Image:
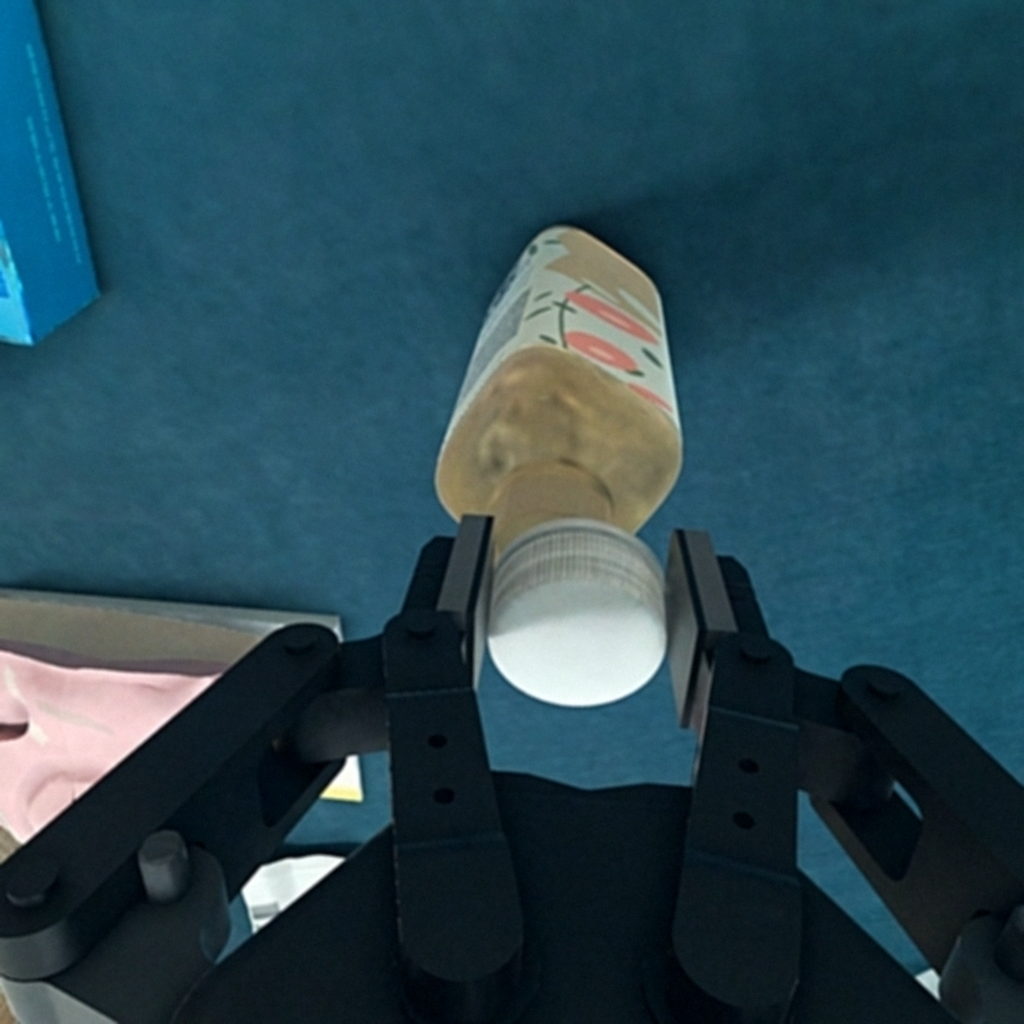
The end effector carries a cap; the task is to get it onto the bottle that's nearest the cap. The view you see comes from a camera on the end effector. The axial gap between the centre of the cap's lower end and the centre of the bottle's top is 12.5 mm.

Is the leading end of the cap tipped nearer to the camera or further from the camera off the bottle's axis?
Nearer
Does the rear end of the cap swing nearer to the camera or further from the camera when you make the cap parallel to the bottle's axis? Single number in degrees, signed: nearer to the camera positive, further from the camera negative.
2.0
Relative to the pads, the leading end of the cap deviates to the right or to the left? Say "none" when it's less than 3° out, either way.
none
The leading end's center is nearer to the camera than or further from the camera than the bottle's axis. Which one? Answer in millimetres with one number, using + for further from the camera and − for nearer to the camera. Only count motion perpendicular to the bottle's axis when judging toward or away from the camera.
-4.0
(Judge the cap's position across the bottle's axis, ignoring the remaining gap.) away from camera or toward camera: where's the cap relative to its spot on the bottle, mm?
toward camera, 4.0 mm
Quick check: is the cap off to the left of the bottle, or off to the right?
It's off to the right.
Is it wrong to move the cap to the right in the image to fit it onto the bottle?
Yes
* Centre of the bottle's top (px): (546, 565)
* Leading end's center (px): (577, 587)
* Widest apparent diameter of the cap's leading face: 173 px
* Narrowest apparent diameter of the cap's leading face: 132 px
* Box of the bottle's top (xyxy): [479, 509, 614, 618]
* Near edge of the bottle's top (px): (550, 508)
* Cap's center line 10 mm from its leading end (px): (576, 618)
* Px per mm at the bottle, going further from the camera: 3.4
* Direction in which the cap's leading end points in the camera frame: [0.07, -0.57, 0.82]
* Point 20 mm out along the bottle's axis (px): (541, 620)
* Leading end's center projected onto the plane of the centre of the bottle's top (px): (578, 554)
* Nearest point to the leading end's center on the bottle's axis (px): (543, 598)
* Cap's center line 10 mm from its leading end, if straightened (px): (575, 616)
